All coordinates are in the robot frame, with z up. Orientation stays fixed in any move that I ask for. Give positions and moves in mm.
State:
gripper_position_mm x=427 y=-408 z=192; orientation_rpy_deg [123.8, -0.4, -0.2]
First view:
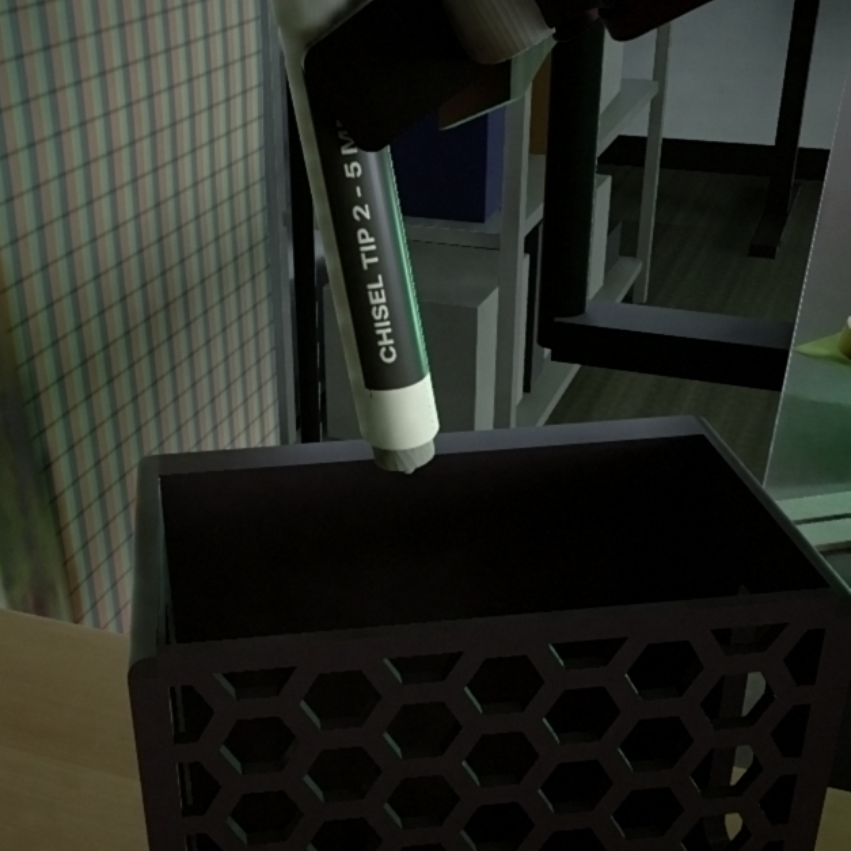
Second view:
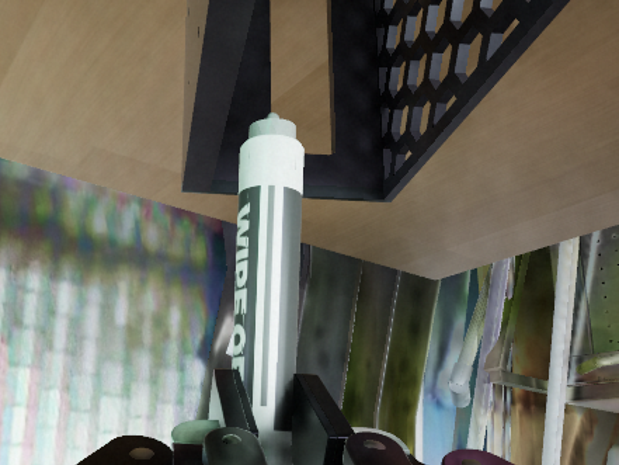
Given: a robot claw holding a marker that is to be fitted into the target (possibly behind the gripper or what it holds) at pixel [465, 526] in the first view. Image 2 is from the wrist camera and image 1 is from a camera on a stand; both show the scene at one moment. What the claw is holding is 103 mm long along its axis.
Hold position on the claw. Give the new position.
x=427 y=-408 z=192
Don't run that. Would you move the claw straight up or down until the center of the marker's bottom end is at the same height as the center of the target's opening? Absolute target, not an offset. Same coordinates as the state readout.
x=427 y=-408 z=190
